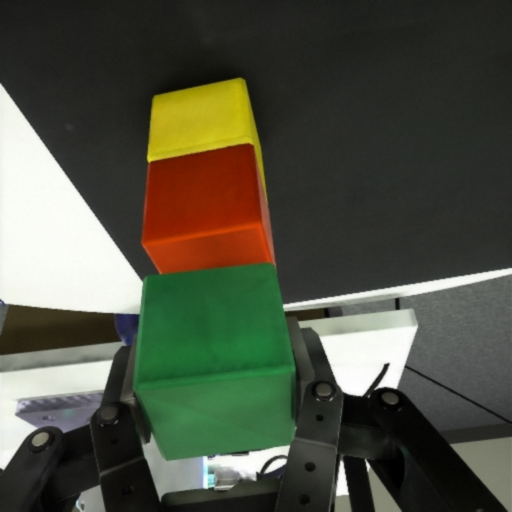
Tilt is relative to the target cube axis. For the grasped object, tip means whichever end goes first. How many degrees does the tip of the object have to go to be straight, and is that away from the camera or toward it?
12°, toward the camera
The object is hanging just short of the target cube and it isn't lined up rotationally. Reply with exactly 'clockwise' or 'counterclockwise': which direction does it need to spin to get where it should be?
counterclockwise
